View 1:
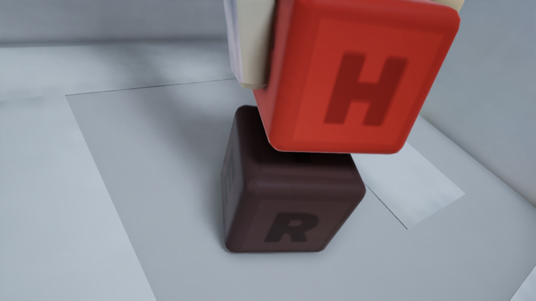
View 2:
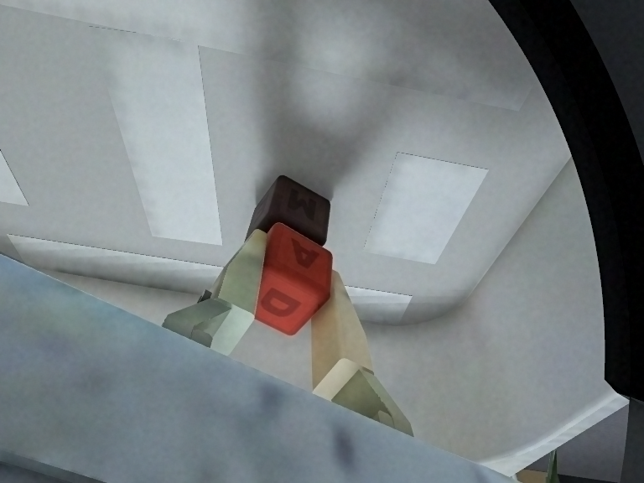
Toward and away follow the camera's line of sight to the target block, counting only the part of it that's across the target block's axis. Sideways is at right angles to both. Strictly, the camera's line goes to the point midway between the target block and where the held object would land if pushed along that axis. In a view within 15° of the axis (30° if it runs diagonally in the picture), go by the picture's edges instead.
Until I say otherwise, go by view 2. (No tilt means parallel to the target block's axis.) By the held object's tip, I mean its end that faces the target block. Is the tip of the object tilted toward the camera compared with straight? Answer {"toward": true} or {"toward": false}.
{"toward": false}
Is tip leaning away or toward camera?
away
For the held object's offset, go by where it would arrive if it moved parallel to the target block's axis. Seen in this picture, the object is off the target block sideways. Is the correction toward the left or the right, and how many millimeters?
Toward the left, 3.9 mm
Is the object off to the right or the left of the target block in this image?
The right
